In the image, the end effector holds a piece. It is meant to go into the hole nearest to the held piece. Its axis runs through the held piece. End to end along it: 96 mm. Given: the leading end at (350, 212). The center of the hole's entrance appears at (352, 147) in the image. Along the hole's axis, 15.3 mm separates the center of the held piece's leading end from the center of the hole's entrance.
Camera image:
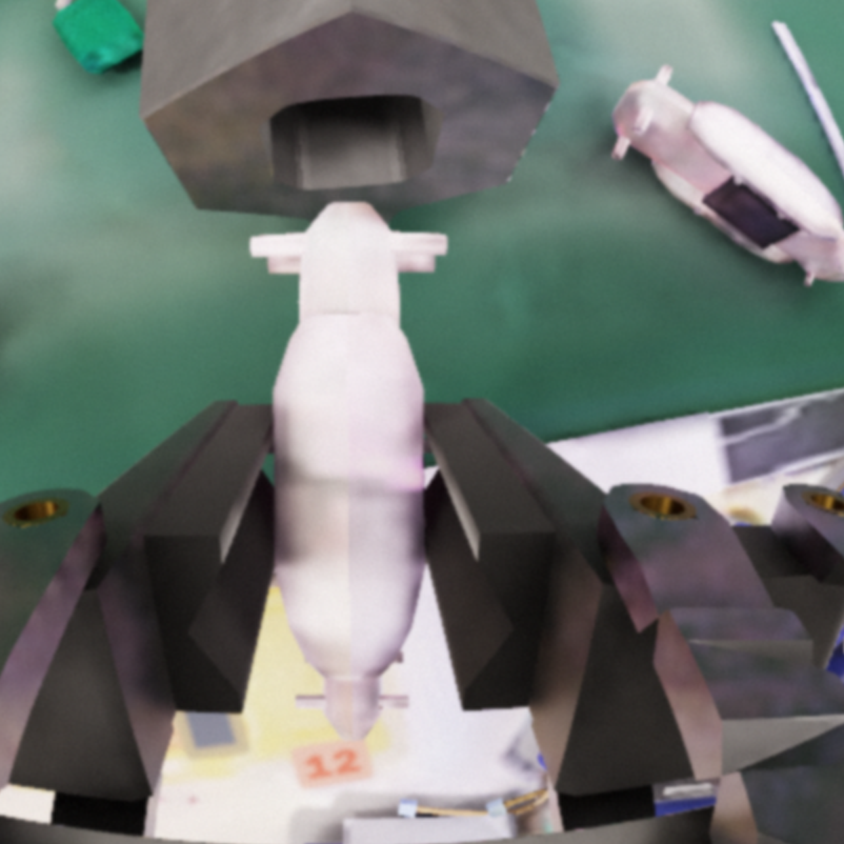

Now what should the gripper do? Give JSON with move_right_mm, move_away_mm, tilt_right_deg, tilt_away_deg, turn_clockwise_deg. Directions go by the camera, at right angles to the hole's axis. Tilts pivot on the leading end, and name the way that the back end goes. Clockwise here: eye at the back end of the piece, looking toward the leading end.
{"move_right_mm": 1.6, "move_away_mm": 3.6, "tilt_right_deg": 5, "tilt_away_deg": -9, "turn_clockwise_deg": 0}
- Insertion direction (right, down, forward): [-0.10, -0.99, -0.04]
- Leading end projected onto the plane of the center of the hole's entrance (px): (342, 138)
